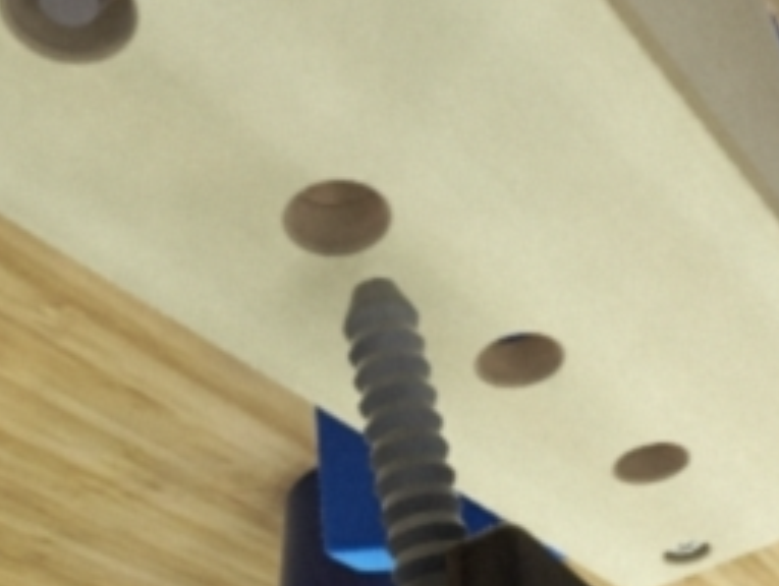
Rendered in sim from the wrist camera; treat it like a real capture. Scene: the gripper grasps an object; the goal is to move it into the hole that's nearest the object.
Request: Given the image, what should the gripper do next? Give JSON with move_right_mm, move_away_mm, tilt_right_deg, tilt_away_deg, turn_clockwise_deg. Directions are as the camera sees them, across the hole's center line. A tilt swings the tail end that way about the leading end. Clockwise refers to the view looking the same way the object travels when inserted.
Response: {"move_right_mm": -3.6, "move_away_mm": -2.7, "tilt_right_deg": -5, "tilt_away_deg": -7, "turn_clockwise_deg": 0}
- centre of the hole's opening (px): [337, 219]
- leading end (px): [374, 291]
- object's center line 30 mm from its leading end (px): [423, 521]
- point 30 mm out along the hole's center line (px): [355, 425]
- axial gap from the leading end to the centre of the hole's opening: 9.4 mm
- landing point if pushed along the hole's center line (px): [368, 232]
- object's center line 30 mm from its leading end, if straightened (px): [397, 510]
